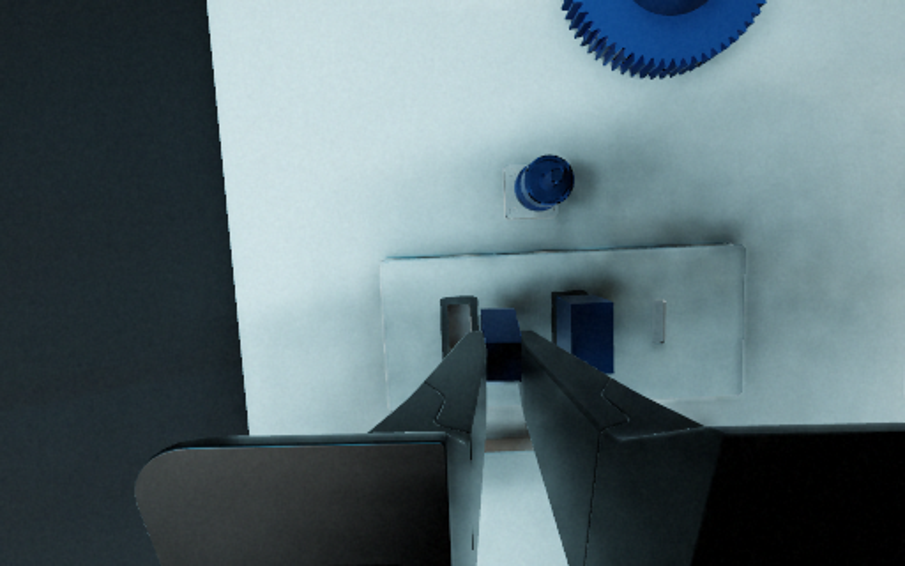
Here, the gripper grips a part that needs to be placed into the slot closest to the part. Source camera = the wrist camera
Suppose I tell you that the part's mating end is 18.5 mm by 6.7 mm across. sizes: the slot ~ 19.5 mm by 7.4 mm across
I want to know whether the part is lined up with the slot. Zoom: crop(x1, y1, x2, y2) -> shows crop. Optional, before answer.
crop(430, 290, 610, 470)
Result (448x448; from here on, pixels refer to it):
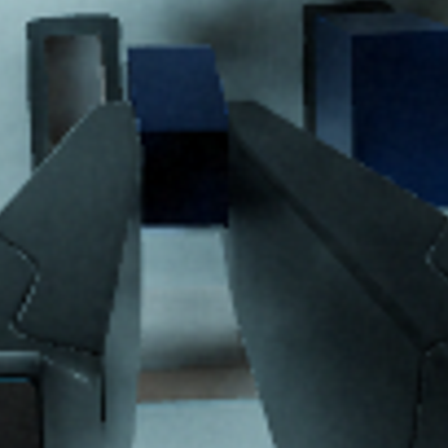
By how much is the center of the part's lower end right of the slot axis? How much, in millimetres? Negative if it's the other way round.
10
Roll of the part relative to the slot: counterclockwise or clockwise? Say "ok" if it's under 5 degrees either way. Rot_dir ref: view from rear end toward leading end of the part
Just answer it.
ok
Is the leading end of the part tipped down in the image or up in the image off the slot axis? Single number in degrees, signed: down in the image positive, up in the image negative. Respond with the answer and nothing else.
0
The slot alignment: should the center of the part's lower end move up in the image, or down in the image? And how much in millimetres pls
0 mm
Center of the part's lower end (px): [160, 118]
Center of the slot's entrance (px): [76, 109]
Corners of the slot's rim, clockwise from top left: [44, 36], [101, 33], [108, 180], [51, 183]
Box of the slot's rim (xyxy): [44, 33, 108, 183]
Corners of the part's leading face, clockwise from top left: [133, 44], [187, 43], [188, 191], [134, 191]
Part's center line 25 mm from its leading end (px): [184, 176]
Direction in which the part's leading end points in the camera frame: [0.01, -0.10, 1.00]
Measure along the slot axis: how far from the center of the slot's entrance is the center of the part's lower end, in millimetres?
Unclear when looking along the axis: about 0 to 14 mm. A look from the side would settle it.
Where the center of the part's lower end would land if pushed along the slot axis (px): [155, 106]
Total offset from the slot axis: 10 mm
